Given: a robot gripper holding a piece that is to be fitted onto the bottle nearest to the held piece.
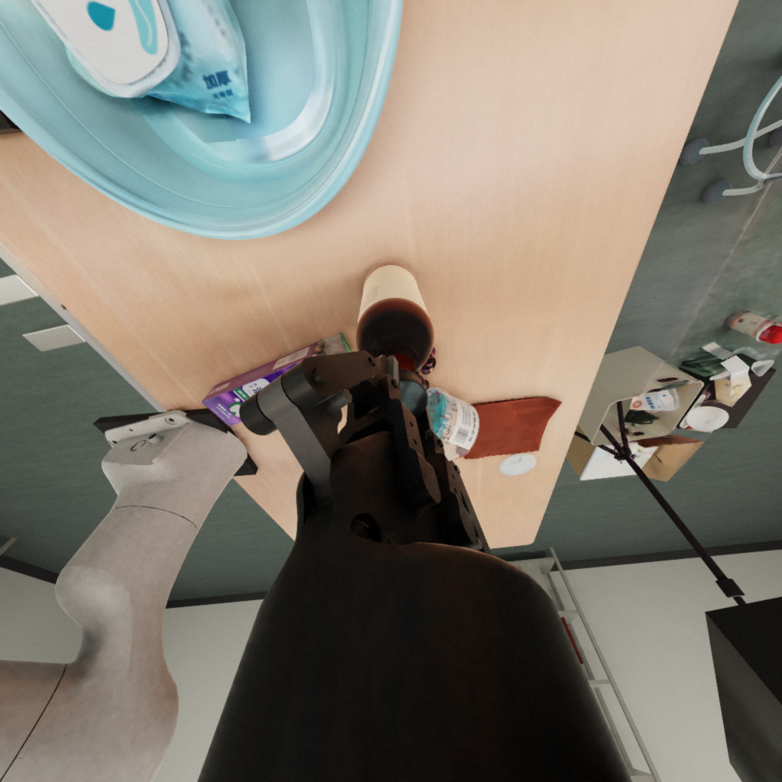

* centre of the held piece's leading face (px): x=399, y=390
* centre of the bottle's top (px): x=397, y=363
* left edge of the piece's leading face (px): x=376, y=393
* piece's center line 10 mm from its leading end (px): x=401, y=397
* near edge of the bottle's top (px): x=395, y=344
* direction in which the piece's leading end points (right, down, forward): [-0.13, -0.42, 0.90]
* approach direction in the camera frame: [-0.03, -0.62, 0.78]
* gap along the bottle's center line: 24.7 mm
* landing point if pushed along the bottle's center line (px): x=397, y=369
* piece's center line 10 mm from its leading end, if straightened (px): x=400, y=400
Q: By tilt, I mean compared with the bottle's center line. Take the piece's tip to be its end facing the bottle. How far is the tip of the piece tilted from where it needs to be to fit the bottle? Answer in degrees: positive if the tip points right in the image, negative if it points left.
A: -7°
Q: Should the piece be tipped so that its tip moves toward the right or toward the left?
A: Its tip should move toward the right.
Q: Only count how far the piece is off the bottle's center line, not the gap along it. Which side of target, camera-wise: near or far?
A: Far.
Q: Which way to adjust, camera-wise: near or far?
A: Near.
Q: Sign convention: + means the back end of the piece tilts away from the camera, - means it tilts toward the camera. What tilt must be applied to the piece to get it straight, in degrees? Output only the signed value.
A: +13
